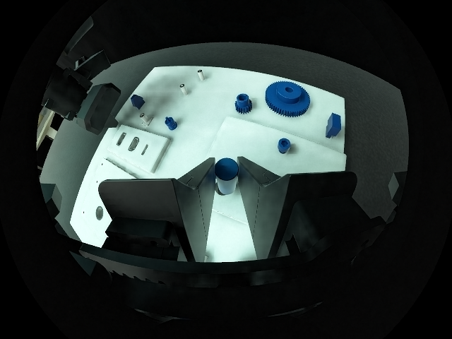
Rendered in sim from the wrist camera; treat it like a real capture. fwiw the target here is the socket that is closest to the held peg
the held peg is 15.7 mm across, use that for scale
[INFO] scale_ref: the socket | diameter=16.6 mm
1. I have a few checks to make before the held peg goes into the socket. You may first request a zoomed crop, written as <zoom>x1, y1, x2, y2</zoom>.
<zoom>160, 130, 260, 230</zoom>
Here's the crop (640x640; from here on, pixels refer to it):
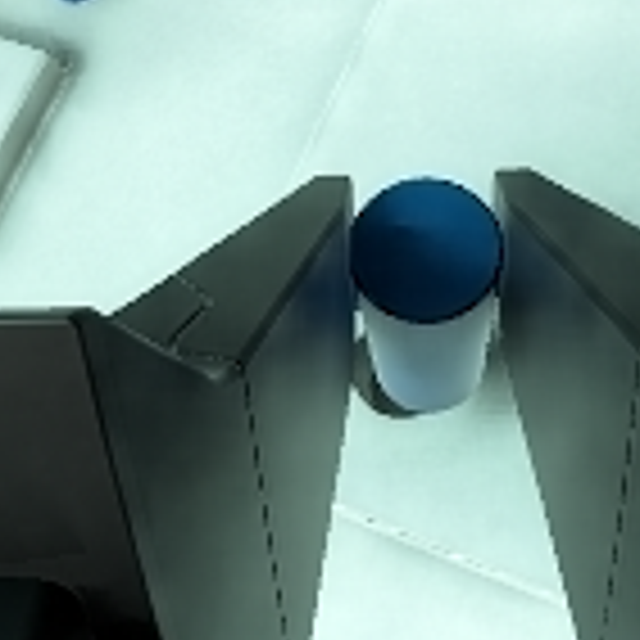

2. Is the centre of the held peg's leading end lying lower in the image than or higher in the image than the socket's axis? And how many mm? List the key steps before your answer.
Lower end at (429, 361), socket at (404, 364)
Gap along the axis ≈ 7.9 mm
Pushed straight in, it lands at (437, 372)
Its miss has a component of 9.6 px toward the bottom of the picture
Scale that way ≈ 6.32 px/mm
Offset = 9.6 / 6.32 = 1.5 mm
Answer: lower, 1.5 mm

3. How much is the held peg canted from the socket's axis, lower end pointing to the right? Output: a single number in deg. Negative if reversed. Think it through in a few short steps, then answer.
Lower end at (429, 361)
30 mm back along its center line: (427, 302)
If it were straight, that would be at (388, 304)
The difference has a component of 38.3 px to the right
At about 8.41 px/mm, that's 38.3 / 8.41 = 4.6 mm
Its upper end leans asin(4.6 / 30) = 9° that way, so its lower end points to the left
Answer: -9

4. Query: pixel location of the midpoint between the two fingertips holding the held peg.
(412, 218)

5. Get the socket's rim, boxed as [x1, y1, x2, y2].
[350, 312, 458, 417]

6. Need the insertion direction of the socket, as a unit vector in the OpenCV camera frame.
[0.17, 0.32, 0.93]

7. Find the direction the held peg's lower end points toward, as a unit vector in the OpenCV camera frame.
[0.01, 0.33, 0.94]
